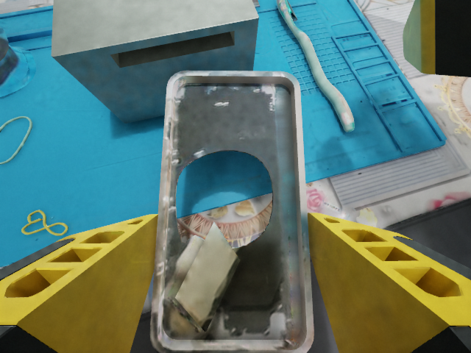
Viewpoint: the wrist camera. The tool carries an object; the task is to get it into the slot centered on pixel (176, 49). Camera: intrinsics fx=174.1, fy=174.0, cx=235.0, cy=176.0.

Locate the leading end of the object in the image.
(233, 75)

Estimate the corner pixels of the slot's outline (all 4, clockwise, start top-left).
(109, 54), (234, 30), (234, 45), (119, 67)

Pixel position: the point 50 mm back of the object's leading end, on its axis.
(233, 152)

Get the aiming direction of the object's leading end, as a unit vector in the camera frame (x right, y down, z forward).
[0.00, -0.99, 0.15]

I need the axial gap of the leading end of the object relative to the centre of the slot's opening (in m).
0.0323 m

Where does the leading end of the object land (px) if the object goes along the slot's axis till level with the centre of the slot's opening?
(221, 38)

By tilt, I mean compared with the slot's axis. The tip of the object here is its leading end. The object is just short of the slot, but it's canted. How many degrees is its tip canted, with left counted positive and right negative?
-15°

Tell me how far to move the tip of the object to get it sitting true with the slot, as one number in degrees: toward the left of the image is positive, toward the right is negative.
15°

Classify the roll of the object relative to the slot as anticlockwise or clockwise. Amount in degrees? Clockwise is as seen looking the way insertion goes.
0°

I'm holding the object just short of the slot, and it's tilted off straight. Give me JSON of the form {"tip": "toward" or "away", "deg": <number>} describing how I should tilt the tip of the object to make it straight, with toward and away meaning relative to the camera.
{"tip": "away", "deg": 7}

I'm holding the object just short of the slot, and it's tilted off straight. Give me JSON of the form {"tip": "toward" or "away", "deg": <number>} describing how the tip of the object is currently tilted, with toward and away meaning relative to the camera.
{"tip": "toward", "deg": 7}
